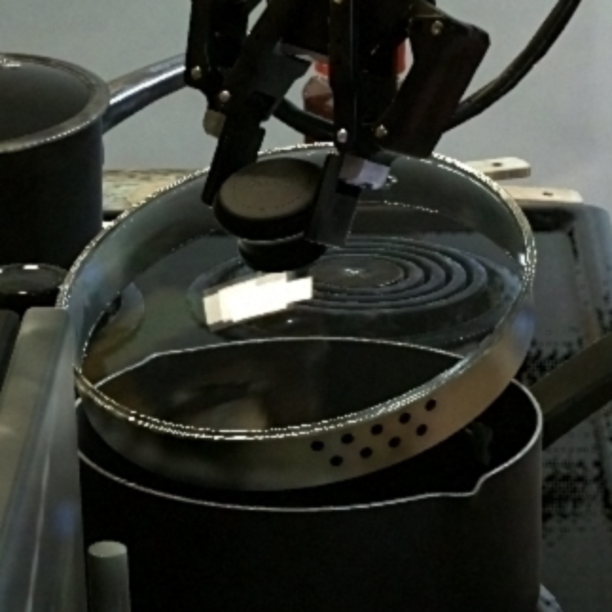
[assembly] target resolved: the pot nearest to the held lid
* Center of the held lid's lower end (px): [305, 339]
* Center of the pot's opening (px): [304, 419]
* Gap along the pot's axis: 36.5 mm
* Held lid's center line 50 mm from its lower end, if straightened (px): [303, 227]
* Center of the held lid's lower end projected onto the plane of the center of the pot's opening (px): [306, 419]

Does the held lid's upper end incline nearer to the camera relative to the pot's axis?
Yes

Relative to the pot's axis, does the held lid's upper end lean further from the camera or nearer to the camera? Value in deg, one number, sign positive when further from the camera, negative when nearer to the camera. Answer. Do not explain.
-17

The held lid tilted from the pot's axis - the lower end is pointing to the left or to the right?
Right

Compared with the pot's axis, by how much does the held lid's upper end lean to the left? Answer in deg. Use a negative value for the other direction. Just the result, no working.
9

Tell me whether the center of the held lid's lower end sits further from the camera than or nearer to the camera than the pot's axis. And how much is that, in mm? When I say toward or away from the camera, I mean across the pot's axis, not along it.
Hard to tell from this view: somewhere between 7.0 mm nearer and 3.0 mm further. A closer look or another angle would help.
